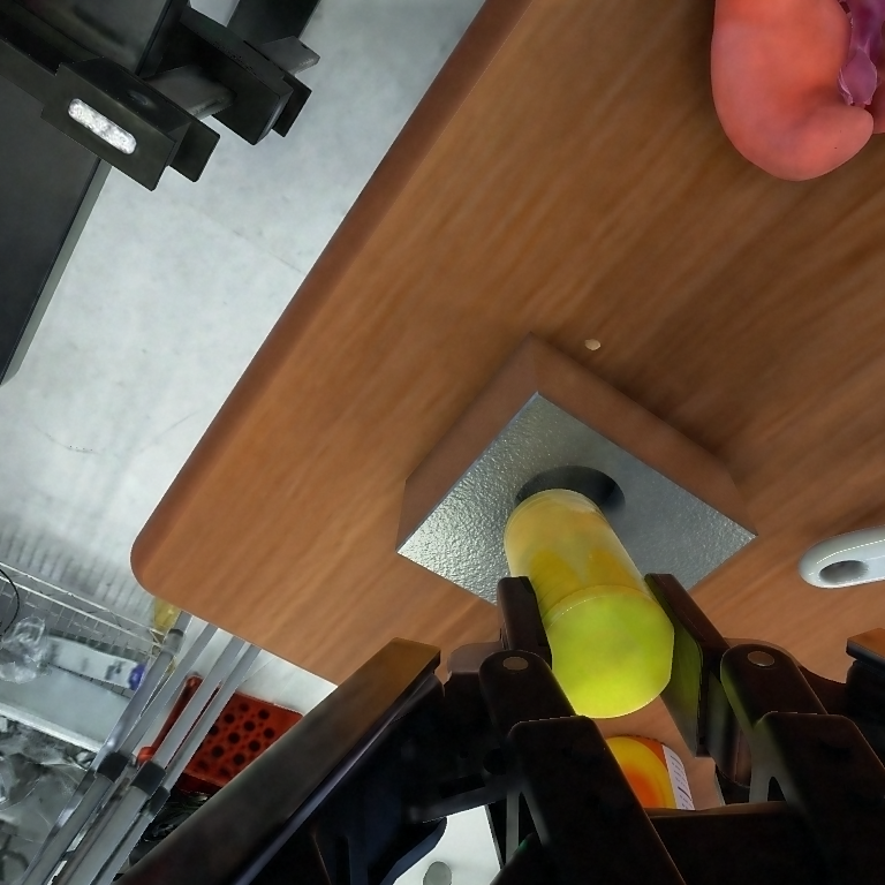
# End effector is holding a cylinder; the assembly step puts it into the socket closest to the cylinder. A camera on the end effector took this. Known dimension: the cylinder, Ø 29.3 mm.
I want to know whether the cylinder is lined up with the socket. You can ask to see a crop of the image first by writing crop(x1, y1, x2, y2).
crop(320, 330, 790, 800)
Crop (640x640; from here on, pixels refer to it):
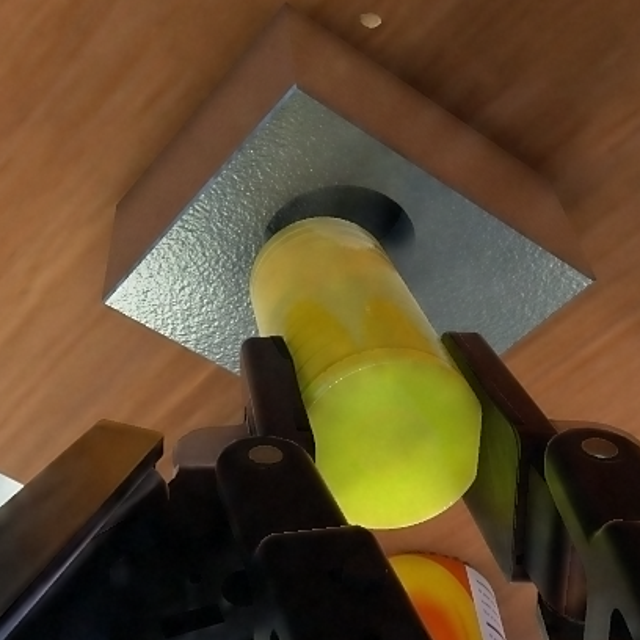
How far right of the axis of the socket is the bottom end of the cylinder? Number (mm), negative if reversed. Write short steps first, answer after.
Leading end at (319, 282), socket at (338, 247)
Gap along the axis ≈ 5.4 mm
Pushed straight in, it lands at (317, 265)
Its miss has a component of 23.0 px left
Scale that way ≈ 4.81 px/mm
Offset = 23.0 / 4.81 = 4.8 mm
=> -4.8
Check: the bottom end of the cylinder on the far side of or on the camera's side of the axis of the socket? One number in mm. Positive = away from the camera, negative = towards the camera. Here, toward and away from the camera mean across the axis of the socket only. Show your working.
Leading end at (319, 282), socket at (338, 247)
Gap along the axis ≈ 5.4 mm
Pushed straight in, it lands at (317, 265)
Its miss has a component of 15.8 px away from the camera
Scale that way ≈ 3.69 px/mm
Offset = 15.8 / 3.69 = 4.3 mm
=> 4.3
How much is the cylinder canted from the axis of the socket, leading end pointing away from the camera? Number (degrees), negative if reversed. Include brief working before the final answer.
Leading end at (319, 282)
50 mm back along its center line: (375, 412)
If it were straight, that would be at (343, 482)
The difference has a component of 56.4 px towards the camera
At about 4.15 px/mm, that's 56.4 / 4.15 = 13.6 mm
Its rear end leans asin(13.6 / 50) = 16° that way, so its leading end points away from the camera
=> 16
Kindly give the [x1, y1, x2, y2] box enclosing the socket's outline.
[262, 185, 415, 304]
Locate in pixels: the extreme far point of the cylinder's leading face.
(330, 344)
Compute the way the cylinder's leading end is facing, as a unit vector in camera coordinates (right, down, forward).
[-0.03, -0.28, 0.96]
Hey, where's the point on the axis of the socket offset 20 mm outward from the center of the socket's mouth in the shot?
(348, 313)
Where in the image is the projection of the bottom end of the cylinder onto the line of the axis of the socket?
(340, 263)
